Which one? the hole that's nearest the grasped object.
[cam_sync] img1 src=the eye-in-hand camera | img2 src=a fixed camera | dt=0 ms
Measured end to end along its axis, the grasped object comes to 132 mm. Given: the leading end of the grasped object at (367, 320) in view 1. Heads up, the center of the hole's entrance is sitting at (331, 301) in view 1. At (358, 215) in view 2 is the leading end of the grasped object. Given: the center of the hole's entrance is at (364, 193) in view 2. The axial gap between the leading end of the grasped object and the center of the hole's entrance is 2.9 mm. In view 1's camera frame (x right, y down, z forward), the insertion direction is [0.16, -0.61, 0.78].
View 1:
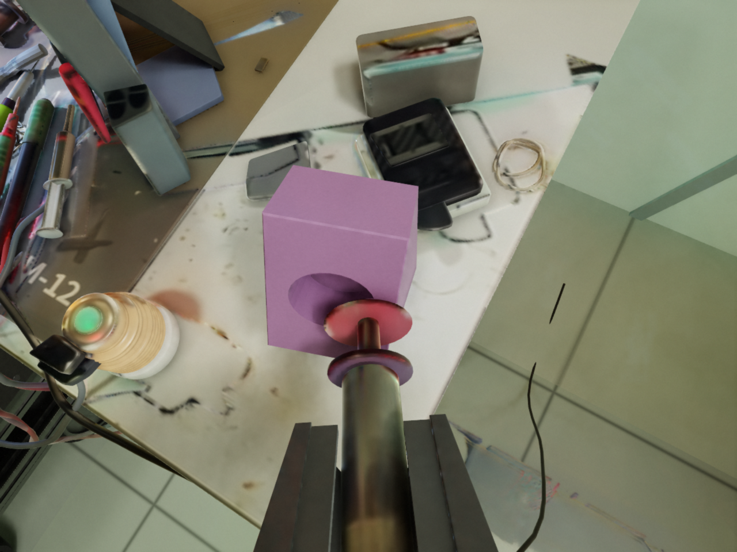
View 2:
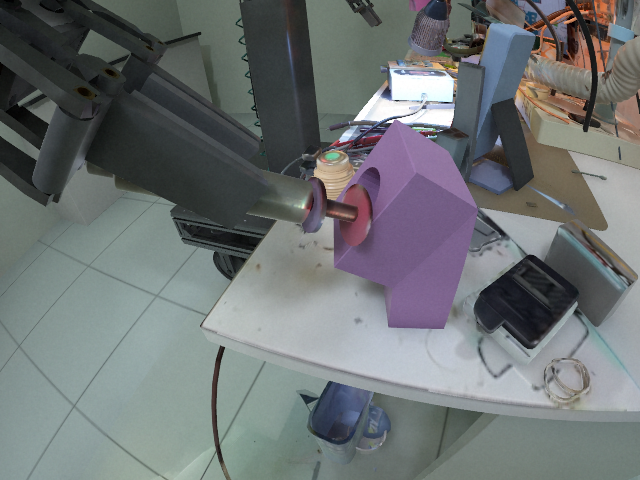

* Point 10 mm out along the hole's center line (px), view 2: (347, 185)

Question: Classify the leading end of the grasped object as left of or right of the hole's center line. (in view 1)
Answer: Right

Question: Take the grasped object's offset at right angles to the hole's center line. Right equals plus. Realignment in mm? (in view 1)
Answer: -15.5 mm

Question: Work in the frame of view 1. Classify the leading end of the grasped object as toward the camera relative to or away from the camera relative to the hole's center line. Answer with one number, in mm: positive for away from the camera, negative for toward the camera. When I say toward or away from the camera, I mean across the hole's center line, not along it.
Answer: 1.2

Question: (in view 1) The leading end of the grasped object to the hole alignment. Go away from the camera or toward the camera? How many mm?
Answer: Toward, 1.2 mm
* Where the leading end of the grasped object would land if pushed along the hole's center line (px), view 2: (363, 217)
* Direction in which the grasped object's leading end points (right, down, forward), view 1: [-0.03, -0.67, 0.74]
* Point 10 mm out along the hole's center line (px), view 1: (325, 319)

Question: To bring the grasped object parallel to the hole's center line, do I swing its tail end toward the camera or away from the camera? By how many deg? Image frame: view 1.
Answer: Toward, 1°

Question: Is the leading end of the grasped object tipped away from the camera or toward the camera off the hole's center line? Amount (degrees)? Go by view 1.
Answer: Toward, 1°
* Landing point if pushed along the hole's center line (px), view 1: (369, 315)
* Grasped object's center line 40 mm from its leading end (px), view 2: (279, 197)
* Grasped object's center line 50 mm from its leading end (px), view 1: (373, 439)

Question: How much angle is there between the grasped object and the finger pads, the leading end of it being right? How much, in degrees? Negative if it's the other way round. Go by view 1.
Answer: 0

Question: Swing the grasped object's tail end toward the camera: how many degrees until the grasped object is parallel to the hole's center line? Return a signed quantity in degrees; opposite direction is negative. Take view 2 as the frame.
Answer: -8

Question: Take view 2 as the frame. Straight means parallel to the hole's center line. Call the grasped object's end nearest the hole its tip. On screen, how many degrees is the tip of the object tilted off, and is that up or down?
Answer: 9°, up

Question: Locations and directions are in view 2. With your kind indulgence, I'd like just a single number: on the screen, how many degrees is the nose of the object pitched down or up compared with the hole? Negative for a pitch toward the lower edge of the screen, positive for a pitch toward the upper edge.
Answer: +9°
